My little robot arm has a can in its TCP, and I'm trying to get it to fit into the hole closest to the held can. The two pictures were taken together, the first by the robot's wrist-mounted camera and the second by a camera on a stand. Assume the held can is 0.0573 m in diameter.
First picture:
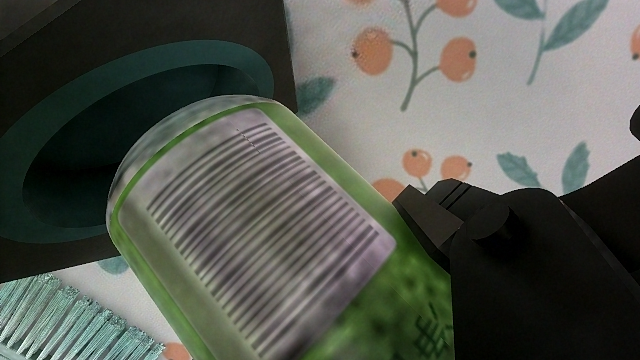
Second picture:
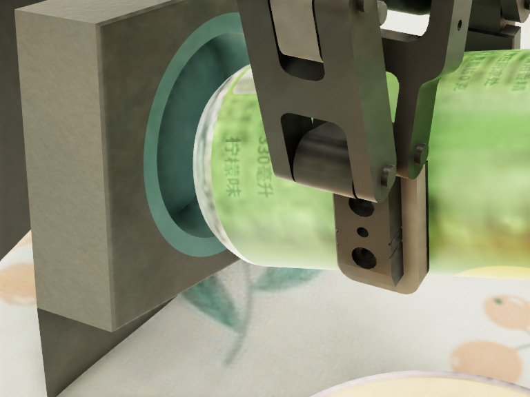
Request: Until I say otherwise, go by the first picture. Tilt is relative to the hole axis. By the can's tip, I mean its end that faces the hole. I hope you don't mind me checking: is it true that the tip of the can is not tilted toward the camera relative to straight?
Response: Yes
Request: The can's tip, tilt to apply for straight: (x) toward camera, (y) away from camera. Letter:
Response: x
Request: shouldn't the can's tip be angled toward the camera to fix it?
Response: yes
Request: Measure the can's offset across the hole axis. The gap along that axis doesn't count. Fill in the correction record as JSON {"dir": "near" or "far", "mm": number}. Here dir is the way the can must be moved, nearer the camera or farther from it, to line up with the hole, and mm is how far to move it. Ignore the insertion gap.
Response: {"dir": "near", "mm": 7}
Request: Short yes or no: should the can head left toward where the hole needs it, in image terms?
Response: Yes
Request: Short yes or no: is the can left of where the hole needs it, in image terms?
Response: No
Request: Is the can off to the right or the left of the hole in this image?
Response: The right
